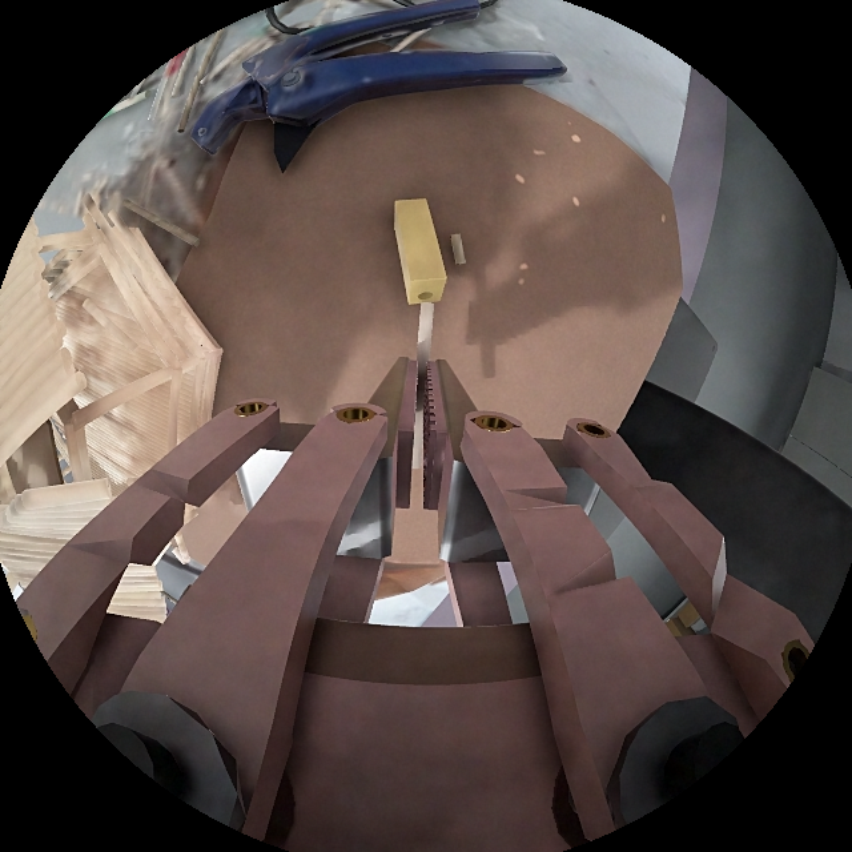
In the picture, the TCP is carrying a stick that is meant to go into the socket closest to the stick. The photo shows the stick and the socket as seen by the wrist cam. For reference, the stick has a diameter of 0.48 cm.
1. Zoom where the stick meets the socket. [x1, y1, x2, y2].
[360, 270, 500, 410]
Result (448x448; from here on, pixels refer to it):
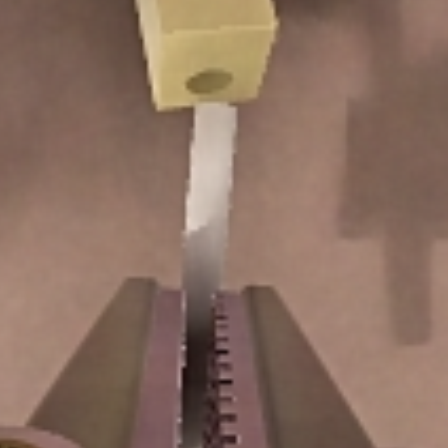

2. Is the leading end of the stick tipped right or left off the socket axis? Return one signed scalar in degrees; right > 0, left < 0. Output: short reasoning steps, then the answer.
Leading end at x=216, y=107
30 mm back along its center line: x=195, y=361
If it were straight, that would be at x=263, y=351
The difference has a component of 70.0 px left
At about 8.86 px/mm, that's 70.0 / 8.86 = 7.9 mm
Its tail end leans asin(7.9 / 30) = 15° that way, so its leading end points right
So: 15

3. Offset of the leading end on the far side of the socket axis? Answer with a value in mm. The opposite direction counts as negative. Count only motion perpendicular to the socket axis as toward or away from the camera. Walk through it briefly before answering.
Leading end at x=216, y=107, socket at x=209, y=82
Gap along the axis ≈ 3.5 mm
Pushed straight in, it lands at x=210, y=82
Its miss has a component of 0.6 px away from the camera
Scale that way ≈ 3.92 px/mm
Offset = 0.6 / 3.92 = 0.2 mm
So: 0.2

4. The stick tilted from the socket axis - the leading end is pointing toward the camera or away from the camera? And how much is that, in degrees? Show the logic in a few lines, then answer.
If it were straight, the stick would be seen about 63° from end-on
It's seen about 75° from end-on
Its tail end leans 75 - 63 = 12° away from the camera, so its leading end points toward the camera
So: toward, 12°

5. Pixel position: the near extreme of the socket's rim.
x=206, y=70

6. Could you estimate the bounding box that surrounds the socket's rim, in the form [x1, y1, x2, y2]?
[185, 69, 233, 93]

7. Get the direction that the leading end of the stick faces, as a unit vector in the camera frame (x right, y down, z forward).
[0.08, -0.99, -0.14]
